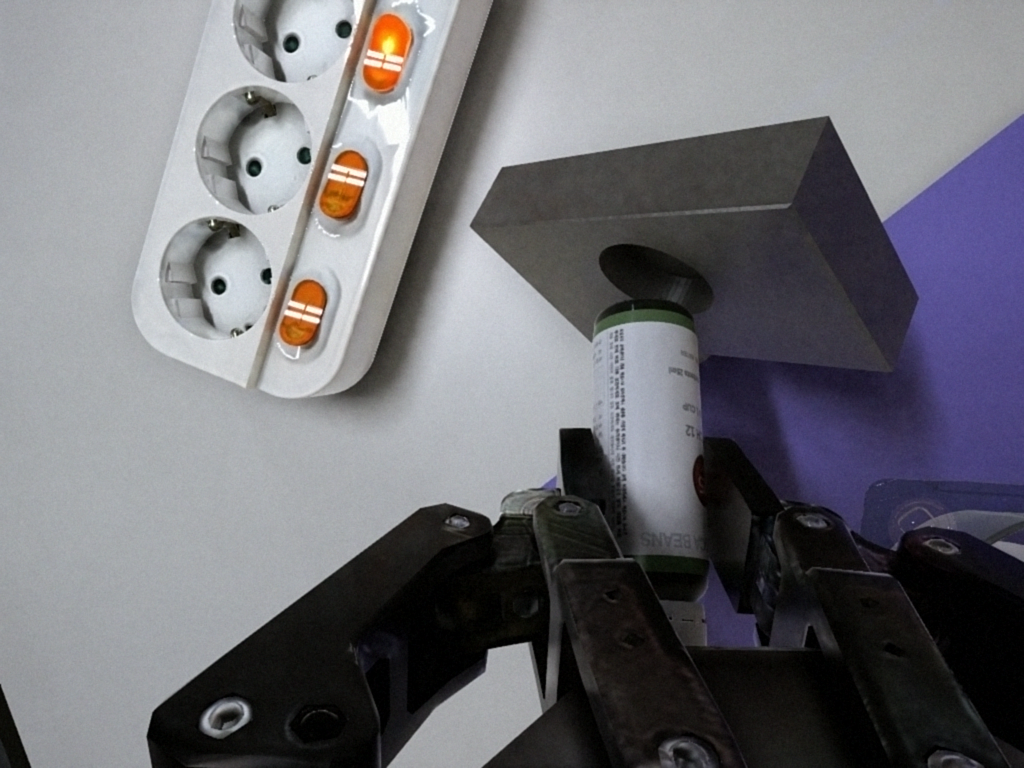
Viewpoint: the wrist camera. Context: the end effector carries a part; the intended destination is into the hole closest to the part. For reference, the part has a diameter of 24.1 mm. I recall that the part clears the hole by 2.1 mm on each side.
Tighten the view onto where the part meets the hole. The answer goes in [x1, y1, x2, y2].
[330, 180, 780, 630]
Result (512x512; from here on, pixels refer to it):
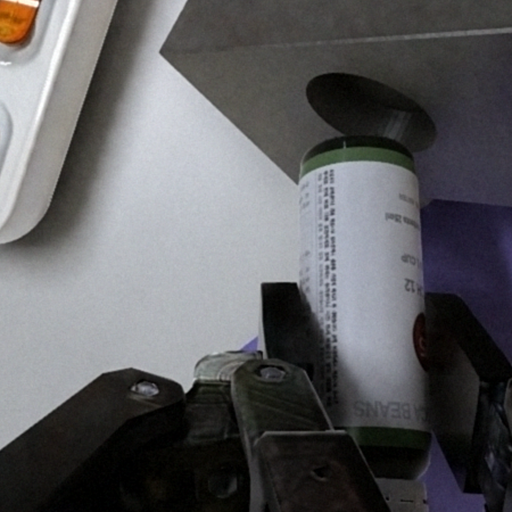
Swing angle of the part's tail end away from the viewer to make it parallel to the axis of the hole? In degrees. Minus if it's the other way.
4
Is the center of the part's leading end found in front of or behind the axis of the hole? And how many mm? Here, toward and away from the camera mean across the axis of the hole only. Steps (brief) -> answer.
Leading end at (356, 154), hole at (369, 115)
Gap along the axis ≈ 6.7 mm
Pushed straight in, it lands at (369, 127)
Its miss has a component of 12.1 px away from the viewer
Scale that way ≈ 2.15 px/mm
Offset = 12.1 / 2.15 = 5.6 mm
Answer: Behind, 5.6 mm
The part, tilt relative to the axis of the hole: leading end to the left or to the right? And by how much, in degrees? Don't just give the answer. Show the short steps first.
Leading end at (356, 154)
50 mm back along its center line: (363, 397)
If it were straight, that would be at (255, 373)
The difference has a component of 107.3 px to the right
At about 5.33 px/mm, that's 107.3 / 5.33 = 20.1 mm
Its tail end leans asin(20.1 / 50) = 24° that way, so its leading end points to the left
Answer: Left, 24 degrees
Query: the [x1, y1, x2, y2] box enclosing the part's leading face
[301, 130, 412, 176]
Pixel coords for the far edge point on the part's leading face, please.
(347, 176)
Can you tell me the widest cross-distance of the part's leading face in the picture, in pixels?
111 px
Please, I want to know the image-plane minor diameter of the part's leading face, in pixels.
46 px
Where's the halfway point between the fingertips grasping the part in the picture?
(355, 333)
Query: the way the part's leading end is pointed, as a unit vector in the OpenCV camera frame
[0.03, -0.94, 0.34]
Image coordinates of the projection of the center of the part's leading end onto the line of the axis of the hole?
(357, 142)
